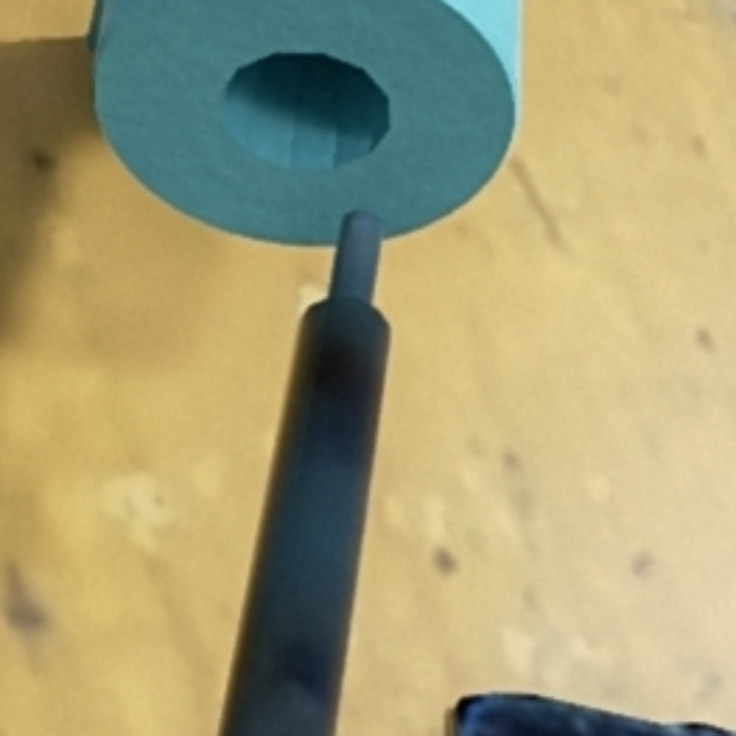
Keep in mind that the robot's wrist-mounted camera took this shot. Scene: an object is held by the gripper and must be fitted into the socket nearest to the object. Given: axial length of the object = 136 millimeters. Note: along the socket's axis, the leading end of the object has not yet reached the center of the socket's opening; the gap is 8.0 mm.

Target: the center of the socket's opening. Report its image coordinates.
(305, 112)
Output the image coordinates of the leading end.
(361, 227)
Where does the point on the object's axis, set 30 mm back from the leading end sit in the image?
(303, 635)
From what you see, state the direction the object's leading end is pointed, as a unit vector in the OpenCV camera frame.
[0.06, -0.59, 0.81]
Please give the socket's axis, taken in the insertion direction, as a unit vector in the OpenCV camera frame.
[0.03, -0.77, 0.63]
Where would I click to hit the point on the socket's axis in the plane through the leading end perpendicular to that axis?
(294, 222)
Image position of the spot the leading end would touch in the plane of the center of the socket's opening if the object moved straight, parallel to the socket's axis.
(369, 116)
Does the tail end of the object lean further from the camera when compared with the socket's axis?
No
